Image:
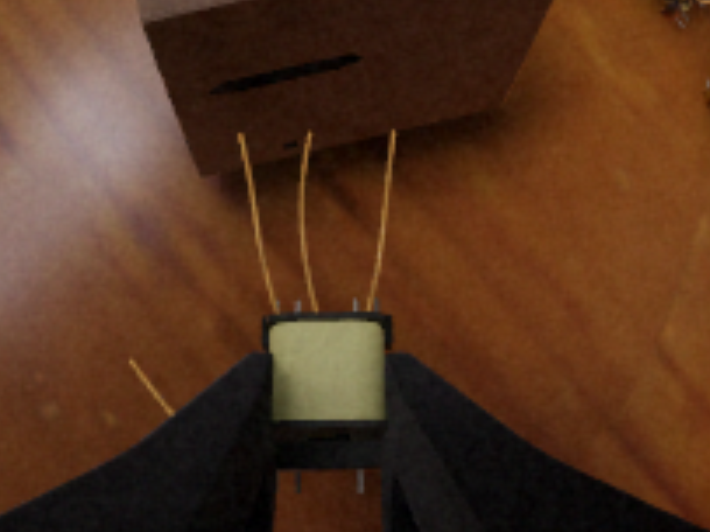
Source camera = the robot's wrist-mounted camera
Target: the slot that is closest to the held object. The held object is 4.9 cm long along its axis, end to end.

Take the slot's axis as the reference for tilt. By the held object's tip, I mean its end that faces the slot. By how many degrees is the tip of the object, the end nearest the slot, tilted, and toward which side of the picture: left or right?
13.3° to the right
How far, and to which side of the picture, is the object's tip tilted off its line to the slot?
13.3° to the right
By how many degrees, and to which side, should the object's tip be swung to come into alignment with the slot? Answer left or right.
13.3 degrees, left
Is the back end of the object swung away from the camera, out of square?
No
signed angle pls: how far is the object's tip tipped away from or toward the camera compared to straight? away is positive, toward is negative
+10.2°
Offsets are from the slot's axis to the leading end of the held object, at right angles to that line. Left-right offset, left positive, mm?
-2.0 mm
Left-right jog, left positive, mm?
2.0 mm
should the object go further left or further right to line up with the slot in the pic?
further left
